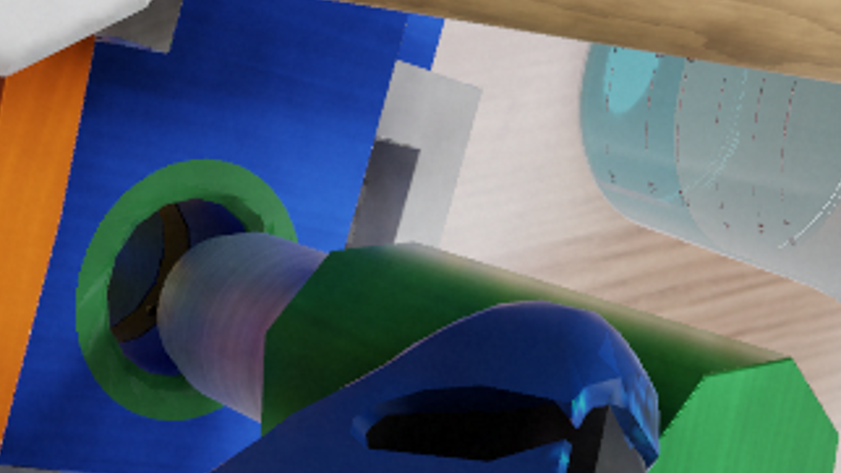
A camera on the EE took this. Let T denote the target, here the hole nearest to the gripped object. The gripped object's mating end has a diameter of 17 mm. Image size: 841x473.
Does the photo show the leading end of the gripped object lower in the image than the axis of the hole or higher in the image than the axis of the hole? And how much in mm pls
0.3 mm lower

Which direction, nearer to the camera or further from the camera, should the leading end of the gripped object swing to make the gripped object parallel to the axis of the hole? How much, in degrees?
1 degree nearer

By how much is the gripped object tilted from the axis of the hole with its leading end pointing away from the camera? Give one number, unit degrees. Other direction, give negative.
1

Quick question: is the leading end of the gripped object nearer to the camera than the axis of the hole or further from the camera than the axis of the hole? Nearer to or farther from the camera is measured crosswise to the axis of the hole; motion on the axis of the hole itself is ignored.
further
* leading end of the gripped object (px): [217, 305]
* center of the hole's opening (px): [192, 292]
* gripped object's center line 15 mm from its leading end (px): [306, 343]
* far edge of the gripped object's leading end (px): [271, 328]
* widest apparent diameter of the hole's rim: 197 px
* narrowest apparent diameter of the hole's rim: 158 px
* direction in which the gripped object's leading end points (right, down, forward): [-0.55, -0.23, 0.80]
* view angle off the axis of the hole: 36 degrees
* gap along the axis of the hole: 2.5 mm
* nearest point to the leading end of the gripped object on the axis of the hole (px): [206, 298]
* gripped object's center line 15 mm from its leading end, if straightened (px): [307, 342]
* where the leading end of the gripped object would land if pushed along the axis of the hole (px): [203, 300]
